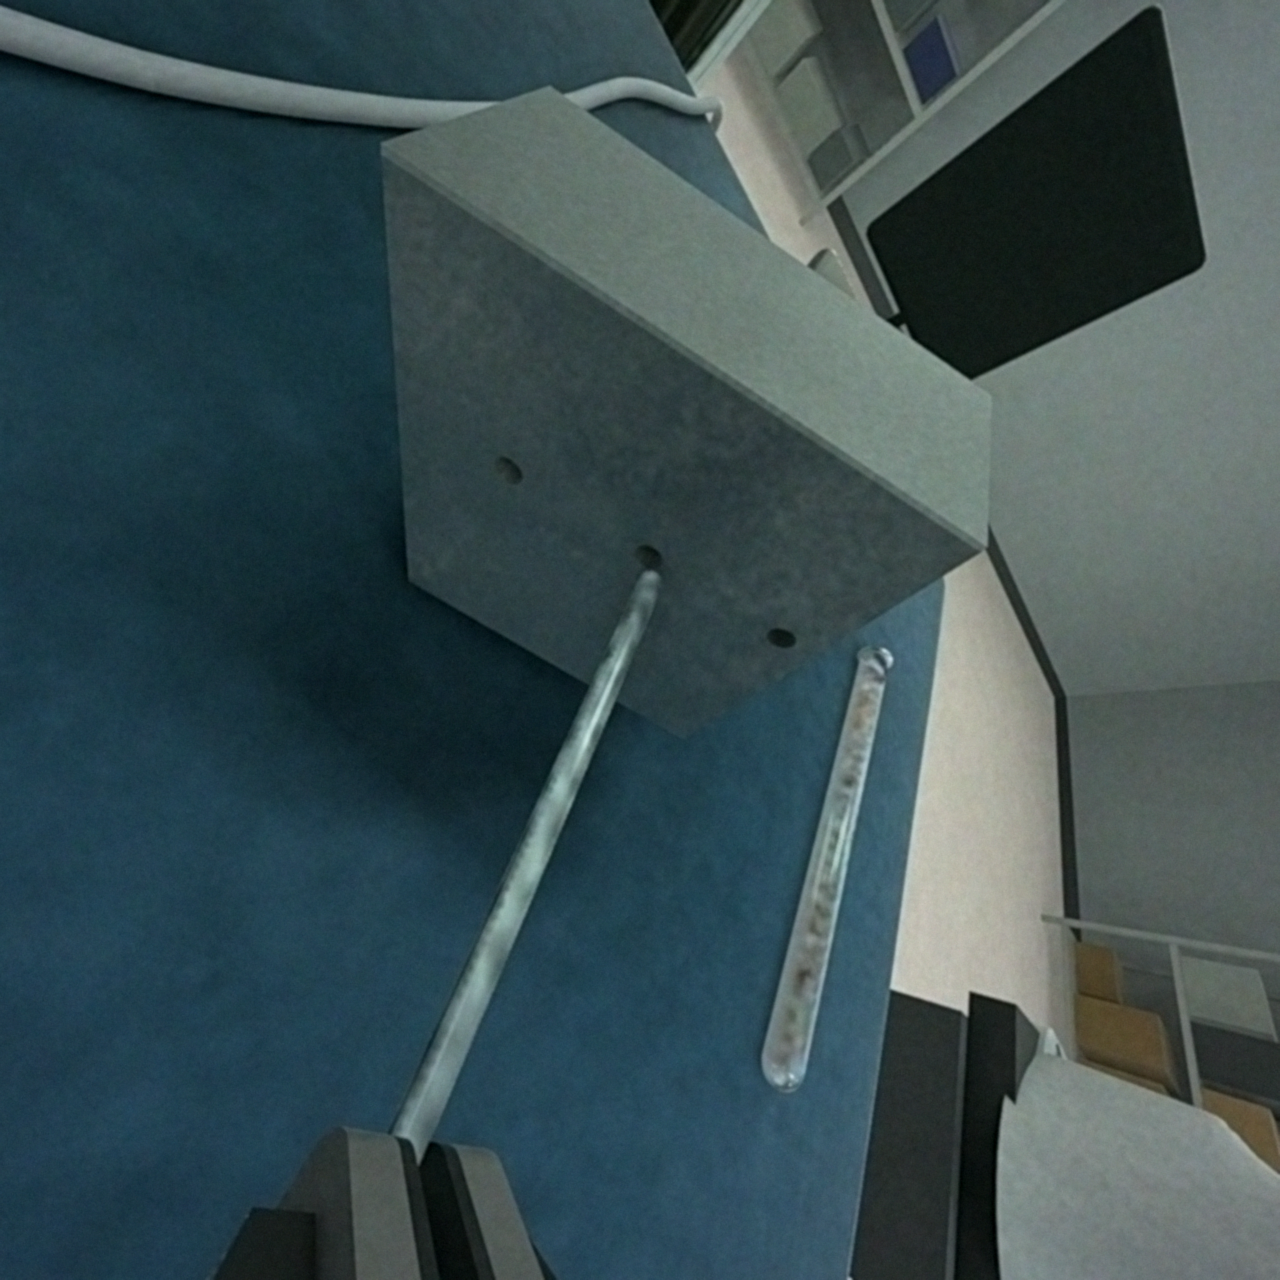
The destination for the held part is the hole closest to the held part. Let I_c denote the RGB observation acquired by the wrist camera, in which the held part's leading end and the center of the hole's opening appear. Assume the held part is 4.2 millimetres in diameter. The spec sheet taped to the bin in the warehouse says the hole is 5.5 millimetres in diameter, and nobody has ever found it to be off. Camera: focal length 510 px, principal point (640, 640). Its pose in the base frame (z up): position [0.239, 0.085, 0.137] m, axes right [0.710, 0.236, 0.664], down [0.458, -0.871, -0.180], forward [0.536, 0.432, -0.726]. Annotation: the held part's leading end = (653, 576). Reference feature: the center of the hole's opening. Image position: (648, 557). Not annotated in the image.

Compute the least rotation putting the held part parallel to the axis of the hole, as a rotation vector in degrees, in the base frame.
[1, 0, -4]
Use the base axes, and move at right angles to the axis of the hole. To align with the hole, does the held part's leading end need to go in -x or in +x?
-x
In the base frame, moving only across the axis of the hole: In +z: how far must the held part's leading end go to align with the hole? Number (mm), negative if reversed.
0
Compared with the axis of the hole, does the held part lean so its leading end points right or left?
Left
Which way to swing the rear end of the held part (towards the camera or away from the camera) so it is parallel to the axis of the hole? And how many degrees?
1° towards
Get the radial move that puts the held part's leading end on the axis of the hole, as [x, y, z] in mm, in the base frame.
[-2.7, 0.6, 0.1]
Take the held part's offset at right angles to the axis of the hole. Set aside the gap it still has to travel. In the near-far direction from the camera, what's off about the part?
It's too far from the camera.
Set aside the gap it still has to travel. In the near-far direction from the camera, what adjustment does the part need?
Move it nearer the camera.
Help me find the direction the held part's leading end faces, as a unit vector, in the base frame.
[0.15, 0.99, -0.02]
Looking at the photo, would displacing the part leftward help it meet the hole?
Yes
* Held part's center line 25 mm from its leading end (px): (602, 693)
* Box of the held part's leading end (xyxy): [642, 568, 664, 584]
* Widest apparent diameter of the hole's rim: 31 px
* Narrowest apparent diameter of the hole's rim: 20 px
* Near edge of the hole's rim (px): (654, 547)
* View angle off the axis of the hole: 49°
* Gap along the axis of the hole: 2 mm
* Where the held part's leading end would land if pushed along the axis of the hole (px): (658, 568)
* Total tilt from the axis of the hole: 4°
